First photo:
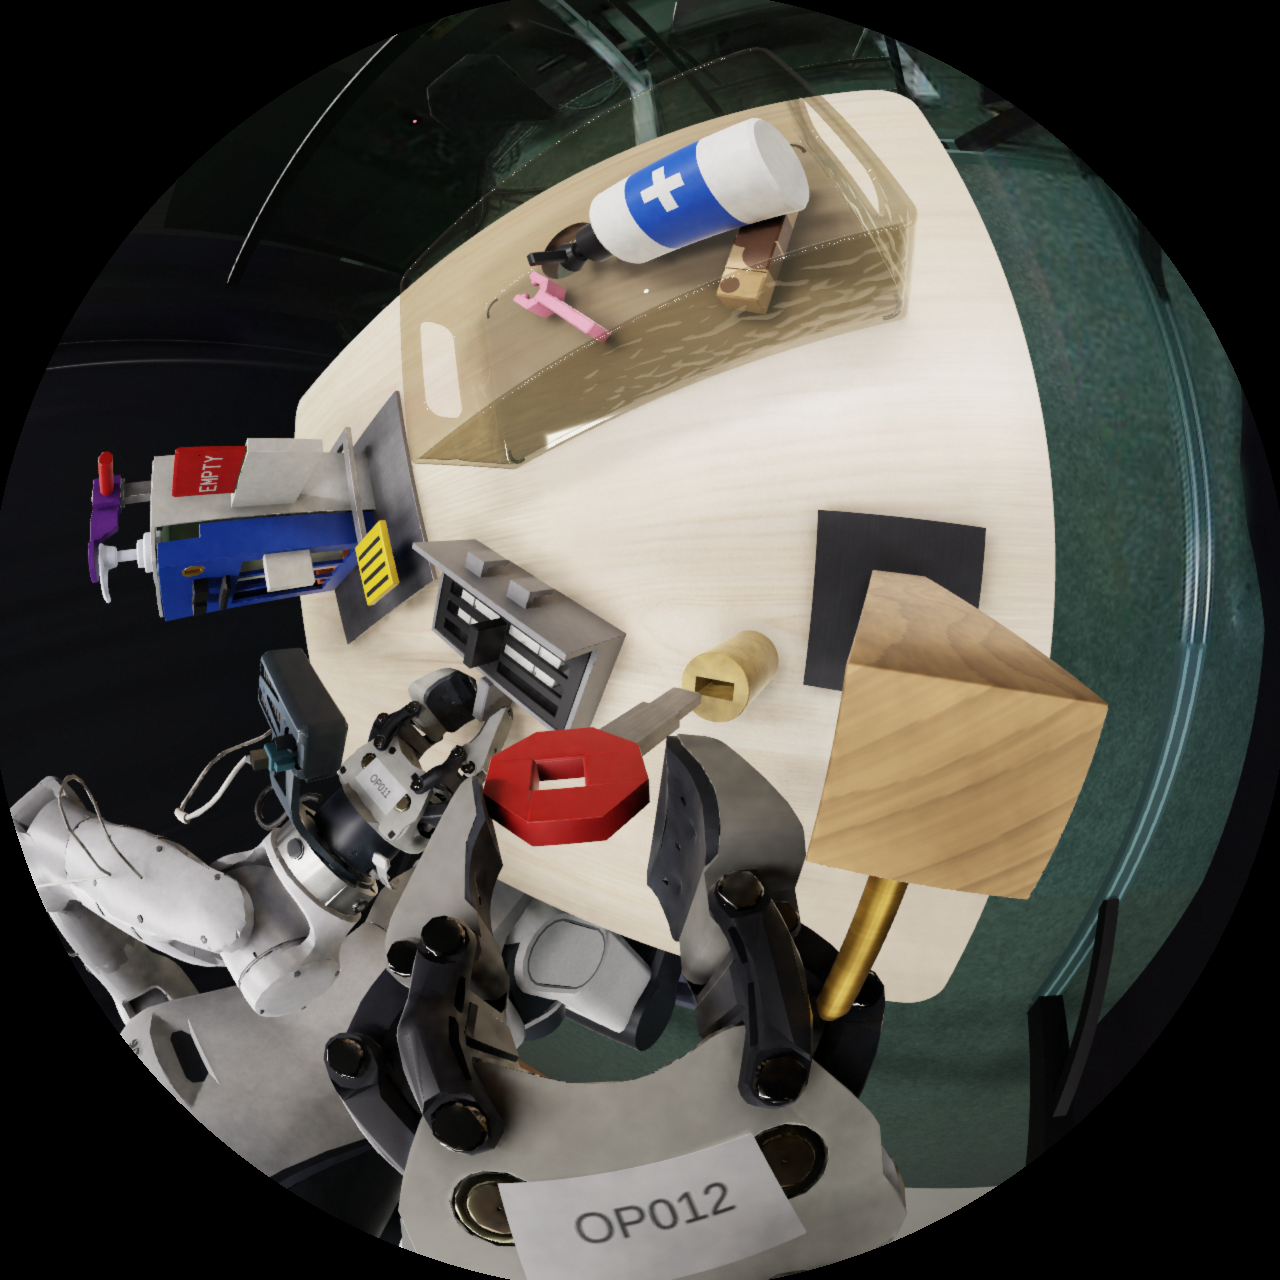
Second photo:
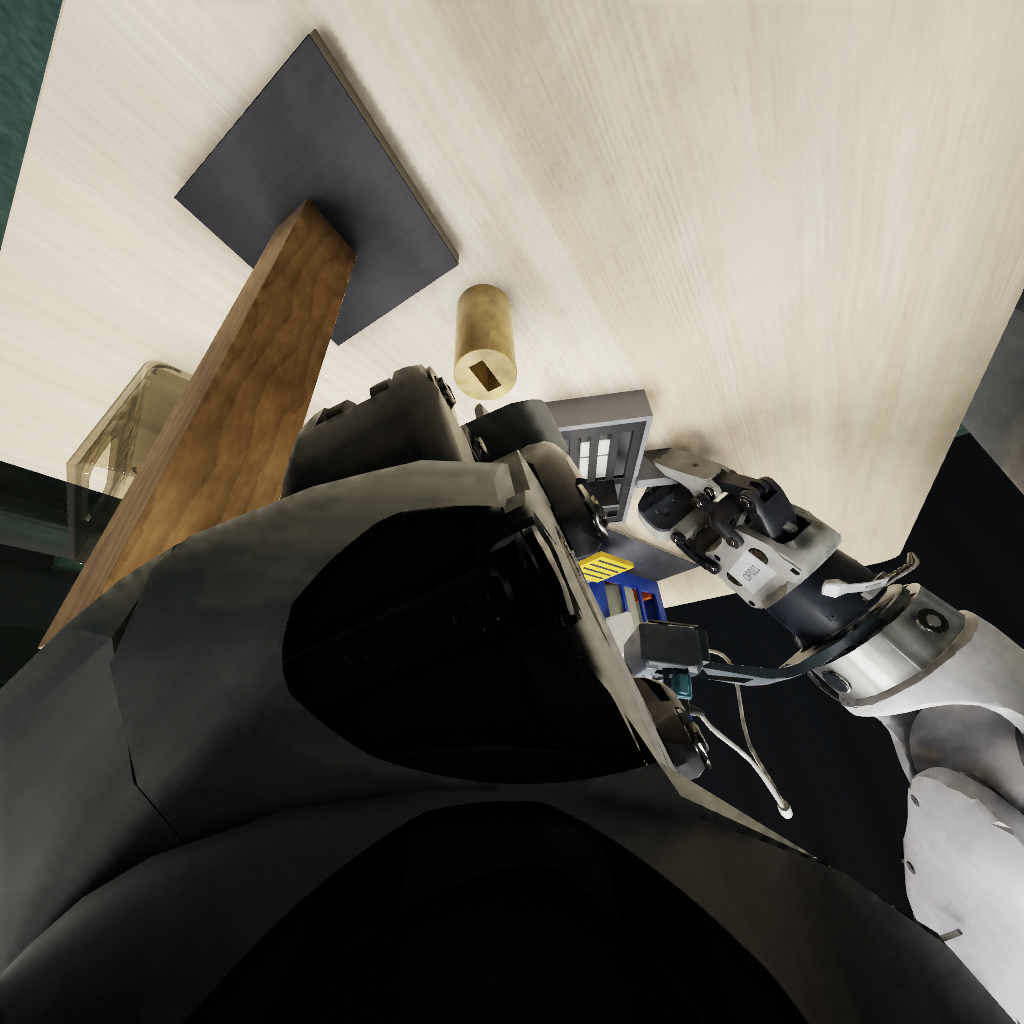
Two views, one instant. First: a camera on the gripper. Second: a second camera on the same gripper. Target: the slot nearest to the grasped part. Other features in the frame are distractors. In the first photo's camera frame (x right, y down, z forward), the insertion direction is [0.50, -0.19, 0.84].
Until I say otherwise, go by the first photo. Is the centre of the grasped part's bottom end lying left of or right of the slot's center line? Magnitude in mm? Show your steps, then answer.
Leading end at (690, 692), slot at (714, 688)
Gap along the axis ≈ 17.0 mm
Pushed straight in, it lands at (707, 680)
Its miss has a component of 6.7 px left
Scale that way ≈ 2.35 px/mm
Offset = 6.7 / 2.35 = 2.9 mm
Answer: left, 2.9 mm
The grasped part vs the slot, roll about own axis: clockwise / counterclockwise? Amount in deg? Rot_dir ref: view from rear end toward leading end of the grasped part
0°
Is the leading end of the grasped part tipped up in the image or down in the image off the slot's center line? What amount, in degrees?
up, 6°
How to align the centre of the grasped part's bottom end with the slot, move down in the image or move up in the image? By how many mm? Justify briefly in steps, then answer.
Leading end at (690, 692), slot at (714, 688)
Gap along the axis ≈ 17.0 mm
Pushed straight in, it lands at (707, 680)
Its miss has a component of 7.3 px up in the image
Scale that way ≈ 2.38 px/mm
Offset = 7.3 / 2.38 = 3.1 mm
Answer: down, 3.1 mm
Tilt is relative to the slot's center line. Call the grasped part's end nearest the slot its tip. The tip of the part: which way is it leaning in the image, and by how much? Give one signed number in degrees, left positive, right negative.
-7°
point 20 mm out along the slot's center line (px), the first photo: (694, 704)
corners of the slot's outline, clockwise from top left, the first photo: (695, 675), (734, 683), (732, 701), (694, 693)
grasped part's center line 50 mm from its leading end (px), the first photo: (601, 755)
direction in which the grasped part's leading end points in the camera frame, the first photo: [0.59, -0.28, 0.76]
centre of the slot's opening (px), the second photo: (485, 376)
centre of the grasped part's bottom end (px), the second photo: (483, 409)
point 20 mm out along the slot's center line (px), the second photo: (486, 407)
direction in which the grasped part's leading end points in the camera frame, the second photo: [-0.20, -0.86, 0.47]
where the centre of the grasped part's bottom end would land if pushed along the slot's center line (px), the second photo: (483, 383)
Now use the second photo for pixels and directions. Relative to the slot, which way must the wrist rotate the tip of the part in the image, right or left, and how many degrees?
Right, 9 degrees
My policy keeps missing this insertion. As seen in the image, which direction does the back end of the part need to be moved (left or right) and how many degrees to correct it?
Left, 9 degrees
